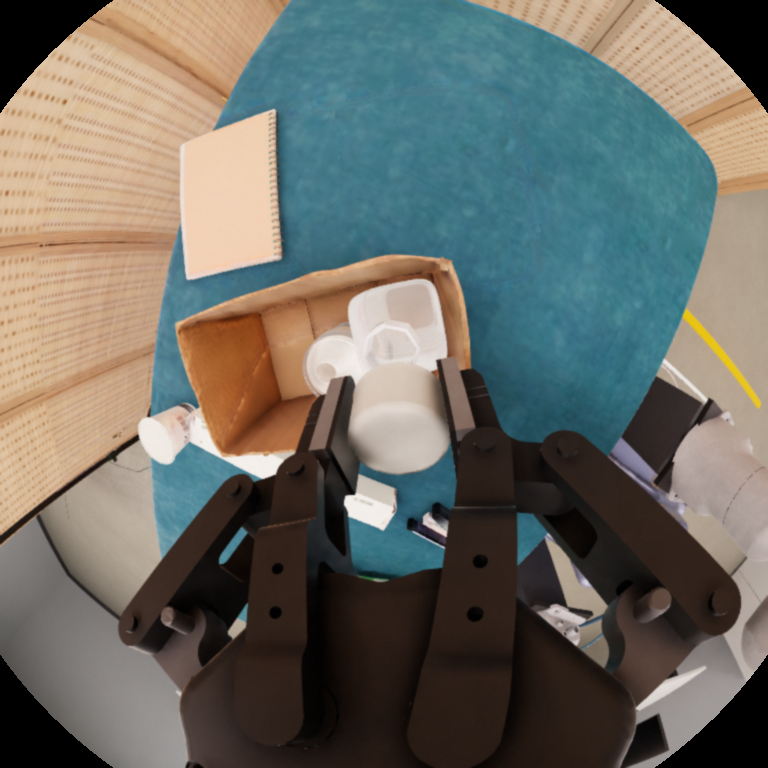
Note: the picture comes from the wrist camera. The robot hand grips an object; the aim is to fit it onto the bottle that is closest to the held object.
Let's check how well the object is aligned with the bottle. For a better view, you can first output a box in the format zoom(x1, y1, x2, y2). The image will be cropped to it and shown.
zoom(310, 290, 500, 480)
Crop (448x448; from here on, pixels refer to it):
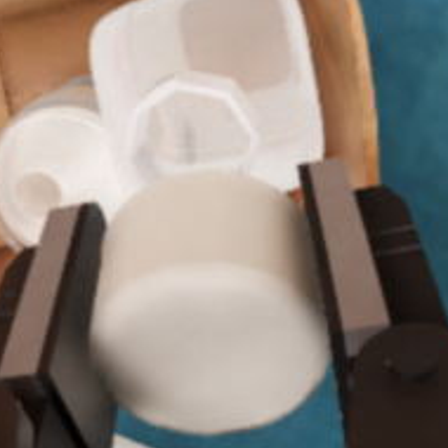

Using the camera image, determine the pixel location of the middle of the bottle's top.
(189, 150)

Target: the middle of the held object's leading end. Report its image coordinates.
(210, 260)

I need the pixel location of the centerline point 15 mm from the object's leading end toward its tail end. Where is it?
(209, 333)

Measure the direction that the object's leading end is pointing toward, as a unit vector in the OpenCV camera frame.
[0.04, -0.60, 0.80]

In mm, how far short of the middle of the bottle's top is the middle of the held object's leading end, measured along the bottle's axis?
Can't tell exactly from nearly end-on: probably 25 to 41 mm. A side view would settle it.

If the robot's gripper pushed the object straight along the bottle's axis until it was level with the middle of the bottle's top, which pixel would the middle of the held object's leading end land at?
(225, 192)

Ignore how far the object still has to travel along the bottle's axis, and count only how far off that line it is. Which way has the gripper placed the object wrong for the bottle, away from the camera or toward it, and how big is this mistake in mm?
Away from the camera, 5.8 mm.

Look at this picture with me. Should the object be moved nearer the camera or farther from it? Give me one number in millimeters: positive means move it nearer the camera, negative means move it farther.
+5.8 mm

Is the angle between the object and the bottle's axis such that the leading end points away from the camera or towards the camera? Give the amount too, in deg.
16° towards

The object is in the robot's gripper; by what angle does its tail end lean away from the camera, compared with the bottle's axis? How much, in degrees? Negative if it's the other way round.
16

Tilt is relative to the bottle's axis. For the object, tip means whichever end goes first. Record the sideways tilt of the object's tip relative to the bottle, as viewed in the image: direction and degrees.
Left, 9°

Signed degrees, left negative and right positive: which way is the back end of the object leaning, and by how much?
+9°
